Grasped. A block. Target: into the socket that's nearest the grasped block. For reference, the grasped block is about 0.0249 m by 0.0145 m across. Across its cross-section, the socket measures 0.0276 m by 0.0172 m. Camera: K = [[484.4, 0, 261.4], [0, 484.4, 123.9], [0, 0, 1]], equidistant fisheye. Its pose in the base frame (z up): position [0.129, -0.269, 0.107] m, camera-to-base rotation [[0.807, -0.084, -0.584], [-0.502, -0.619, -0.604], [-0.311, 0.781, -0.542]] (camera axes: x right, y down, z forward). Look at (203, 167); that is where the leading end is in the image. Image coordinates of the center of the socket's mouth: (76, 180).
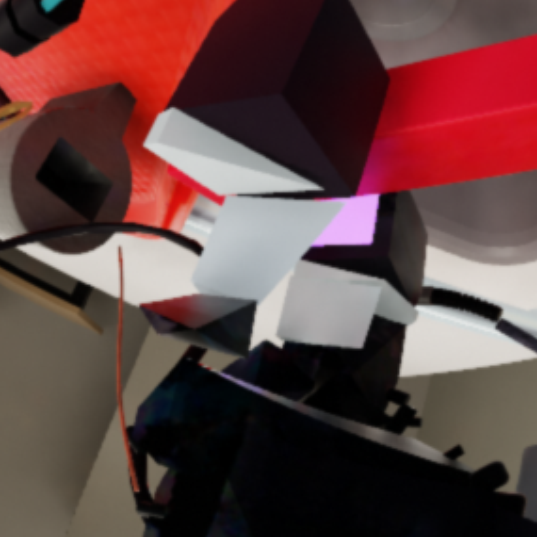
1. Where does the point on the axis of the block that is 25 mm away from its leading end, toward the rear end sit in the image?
(291, 152)
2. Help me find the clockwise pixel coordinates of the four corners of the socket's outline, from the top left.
(60, 135), (113, 183), (92, 223), (34, 177)
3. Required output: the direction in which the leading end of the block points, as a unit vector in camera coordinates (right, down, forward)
[-0.84, 0.18, 0.52]
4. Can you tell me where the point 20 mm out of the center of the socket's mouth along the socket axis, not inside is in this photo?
(110, 180)
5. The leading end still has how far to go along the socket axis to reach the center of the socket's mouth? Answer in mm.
60 mm
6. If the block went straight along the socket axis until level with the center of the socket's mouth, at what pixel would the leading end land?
(74, 171)
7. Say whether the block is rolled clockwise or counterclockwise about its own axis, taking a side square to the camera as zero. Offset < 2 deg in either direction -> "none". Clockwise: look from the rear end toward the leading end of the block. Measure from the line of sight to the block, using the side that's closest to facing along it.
Clockwise
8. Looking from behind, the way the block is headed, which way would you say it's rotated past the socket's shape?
Counterclockwise.
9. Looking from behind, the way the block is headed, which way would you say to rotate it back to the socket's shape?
Clockwise.
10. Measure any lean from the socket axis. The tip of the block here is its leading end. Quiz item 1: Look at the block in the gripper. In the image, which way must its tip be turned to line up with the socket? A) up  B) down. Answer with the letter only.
A
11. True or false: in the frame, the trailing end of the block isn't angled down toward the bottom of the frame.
True
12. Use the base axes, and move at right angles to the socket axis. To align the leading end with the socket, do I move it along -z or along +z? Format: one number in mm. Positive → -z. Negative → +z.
-2
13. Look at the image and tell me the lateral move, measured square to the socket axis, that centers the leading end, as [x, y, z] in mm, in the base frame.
[0.0, -2.2, 2.3]
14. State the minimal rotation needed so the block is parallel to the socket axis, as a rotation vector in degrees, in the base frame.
[0, -7, 0]
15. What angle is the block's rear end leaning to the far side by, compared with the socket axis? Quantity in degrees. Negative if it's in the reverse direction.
4
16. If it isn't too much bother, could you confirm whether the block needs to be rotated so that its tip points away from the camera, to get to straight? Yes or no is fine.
Yes
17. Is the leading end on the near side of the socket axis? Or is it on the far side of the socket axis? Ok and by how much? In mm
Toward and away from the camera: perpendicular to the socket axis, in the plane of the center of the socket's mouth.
0 mm
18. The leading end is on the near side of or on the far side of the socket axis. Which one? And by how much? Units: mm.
0 mm
